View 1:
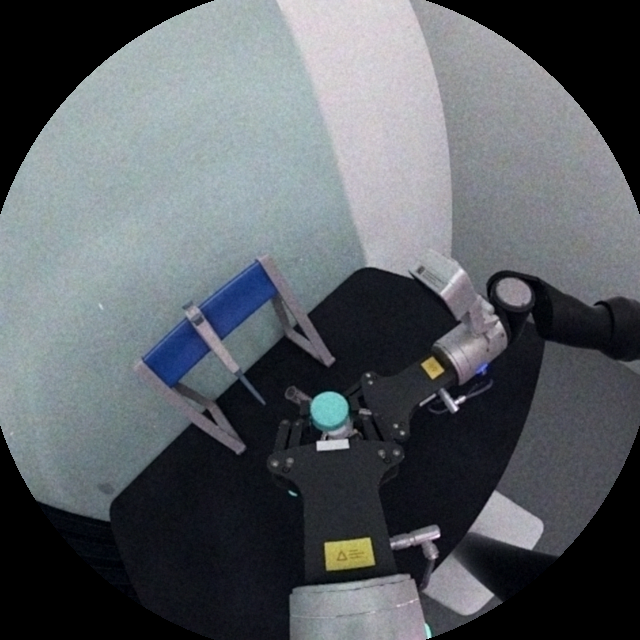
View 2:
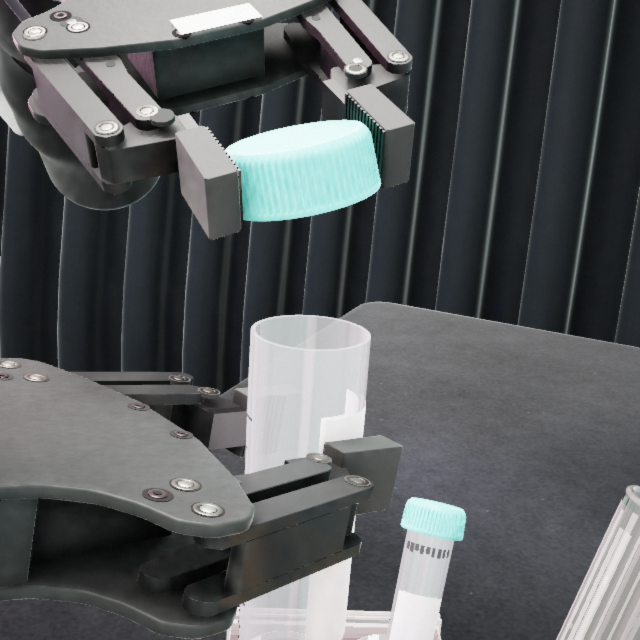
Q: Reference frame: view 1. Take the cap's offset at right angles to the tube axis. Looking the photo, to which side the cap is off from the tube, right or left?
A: Right

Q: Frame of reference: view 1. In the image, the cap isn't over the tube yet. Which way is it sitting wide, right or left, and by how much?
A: Right, 2.5 mm

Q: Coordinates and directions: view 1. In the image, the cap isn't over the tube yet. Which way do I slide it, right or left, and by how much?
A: Left, 2.5 mm

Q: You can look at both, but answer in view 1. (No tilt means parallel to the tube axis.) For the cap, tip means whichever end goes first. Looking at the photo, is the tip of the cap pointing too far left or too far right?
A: It's pointing too far left.

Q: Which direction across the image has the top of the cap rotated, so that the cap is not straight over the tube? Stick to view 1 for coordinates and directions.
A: Right

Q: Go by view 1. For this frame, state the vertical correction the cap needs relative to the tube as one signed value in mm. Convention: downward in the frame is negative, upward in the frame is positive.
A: +1.8 mm
